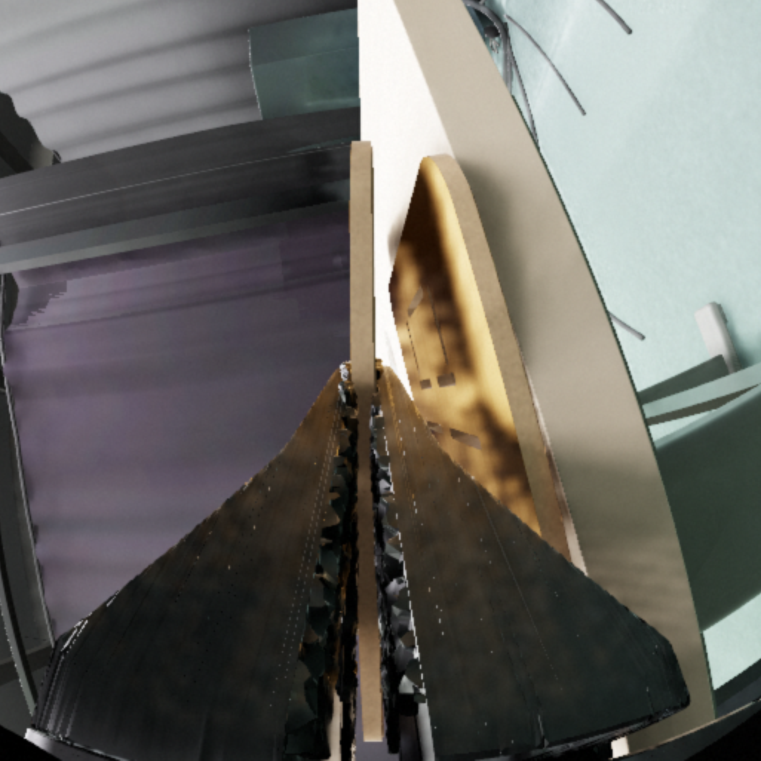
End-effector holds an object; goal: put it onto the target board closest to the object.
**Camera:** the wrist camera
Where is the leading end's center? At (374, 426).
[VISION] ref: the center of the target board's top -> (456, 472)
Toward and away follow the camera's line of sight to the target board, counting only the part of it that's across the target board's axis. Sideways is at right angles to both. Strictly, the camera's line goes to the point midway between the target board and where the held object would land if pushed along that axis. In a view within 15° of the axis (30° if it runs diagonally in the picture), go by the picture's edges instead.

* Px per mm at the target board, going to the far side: 0.6
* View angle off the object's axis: 90°
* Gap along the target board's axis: 19.1 mm
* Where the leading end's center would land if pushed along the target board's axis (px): (435, 412)
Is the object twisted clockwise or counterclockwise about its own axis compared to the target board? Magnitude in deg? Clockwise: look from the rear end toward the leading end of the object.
Clockwise, 9°
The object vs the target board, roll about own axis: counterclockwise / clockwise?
Clockwise
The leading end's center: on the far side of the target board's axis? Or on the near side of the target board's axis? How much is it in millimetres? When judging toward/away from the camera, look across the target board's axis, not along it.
Can't tell exactly from this view: probably between 7.0 mm to the far side and 18.0 mm to the far side. A closer look or another angle would help.
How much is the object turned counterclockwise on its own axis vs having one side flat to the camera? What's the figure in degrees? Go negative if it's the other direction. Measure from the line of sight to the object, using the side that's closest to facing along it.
-12
